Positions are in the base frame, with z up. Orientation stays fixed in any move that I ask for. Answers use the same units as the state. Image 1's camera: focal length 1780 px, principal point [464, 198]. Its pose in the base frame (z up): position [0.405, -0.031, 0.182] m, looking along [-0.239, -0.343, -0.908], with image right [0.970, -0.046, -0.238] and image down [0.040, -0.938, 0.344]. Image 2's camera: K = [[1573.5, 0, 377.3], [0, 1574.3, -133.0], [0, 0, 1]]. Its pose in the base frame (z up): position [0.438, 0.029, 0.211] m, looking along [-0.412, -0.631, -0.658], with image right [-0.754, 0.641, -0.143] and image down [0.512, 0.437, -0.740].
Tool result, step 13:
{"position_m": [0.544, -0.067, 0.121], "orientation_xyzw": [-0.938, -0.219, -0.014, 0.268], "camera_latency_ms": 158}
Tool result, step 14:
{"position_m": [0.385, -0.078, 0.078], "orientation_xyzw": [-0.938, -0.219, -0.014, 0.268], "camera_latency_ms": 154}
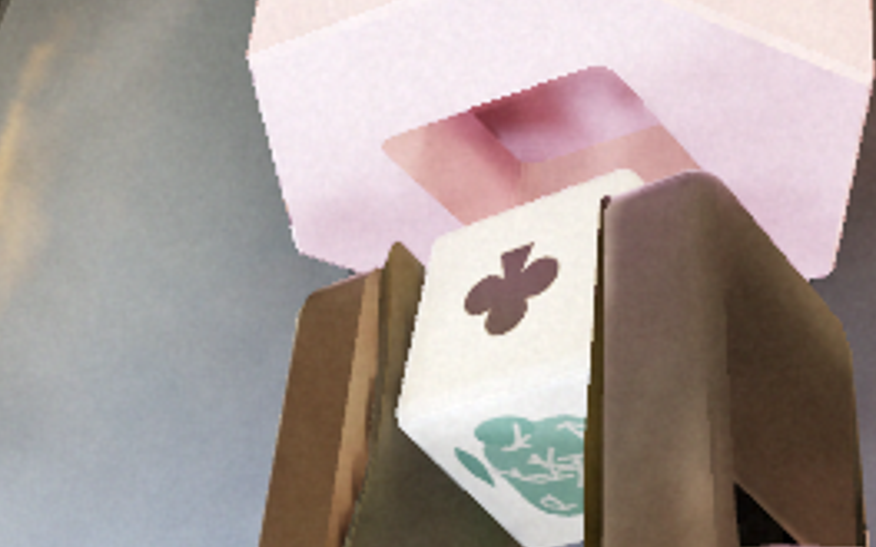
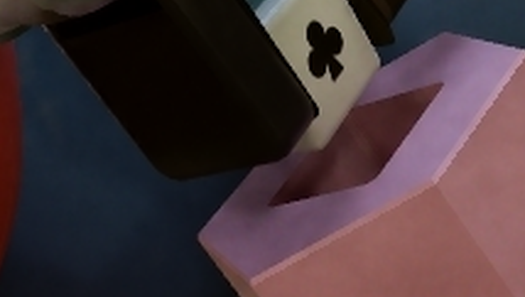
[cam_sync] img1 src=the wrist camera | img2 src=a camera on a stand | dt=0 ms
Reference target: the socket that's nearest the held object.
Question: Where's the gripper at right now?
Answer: [0.385, -0.078, 0.078]

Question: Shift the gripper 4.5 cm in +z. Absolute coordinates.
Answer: [0.385, -0.078, 0.123]

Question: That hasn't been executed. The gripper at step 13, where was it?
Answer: [0.544, -0.067, 0.121]
